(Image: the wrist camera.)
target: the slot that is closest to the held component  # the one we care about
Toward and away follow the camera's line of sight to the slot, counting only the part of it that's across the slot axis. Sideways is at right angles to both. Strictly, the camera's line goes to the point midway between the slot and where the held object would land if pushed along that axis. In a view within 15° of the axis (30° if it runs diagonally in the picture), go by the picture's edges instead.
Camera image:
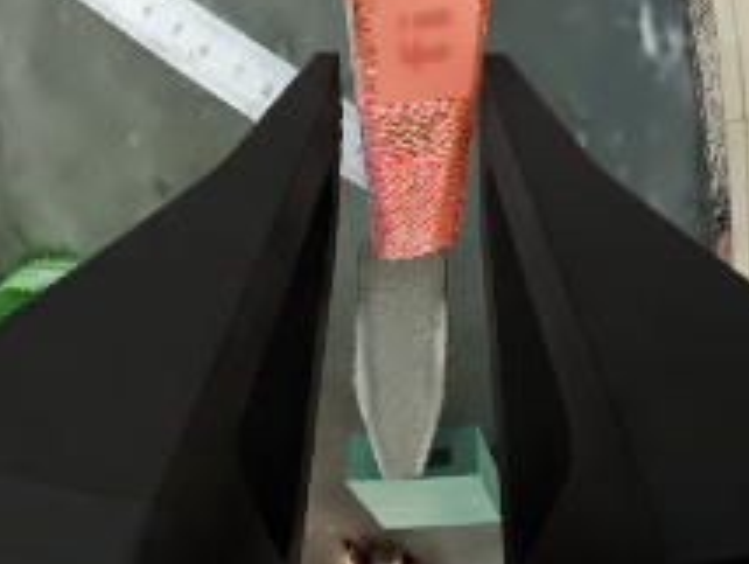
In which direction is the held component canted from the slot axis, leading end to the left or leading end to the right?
Left

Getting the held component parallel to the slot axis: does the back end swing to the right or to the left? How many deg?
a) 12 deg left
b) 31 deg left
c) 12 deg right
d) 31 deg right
a

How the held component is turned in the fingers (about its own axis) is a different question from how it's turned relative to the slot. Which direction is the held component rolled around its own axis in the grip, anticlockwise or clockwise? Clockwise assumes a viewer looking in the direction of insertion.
Anticlockwise

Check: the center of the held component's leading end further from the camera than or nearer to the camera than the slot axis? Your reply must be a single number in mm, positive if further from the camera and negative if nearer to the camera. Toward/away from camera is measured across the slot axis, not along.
-5

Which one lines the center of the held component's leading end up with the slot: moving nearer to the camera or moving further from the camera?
Further
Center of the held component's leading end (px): (402, 476)
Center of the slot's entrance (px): (415, 459)
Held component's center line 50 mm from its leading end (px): (404, 381)
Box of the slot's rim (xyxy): [378, 447, 452, 470]
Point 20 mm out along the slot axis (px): (396, 427)
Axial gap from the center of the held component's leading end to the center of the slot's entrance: 4 mm
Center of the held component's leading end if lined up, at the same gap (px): (411, 453)
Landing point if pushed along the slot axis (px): (406, 482)
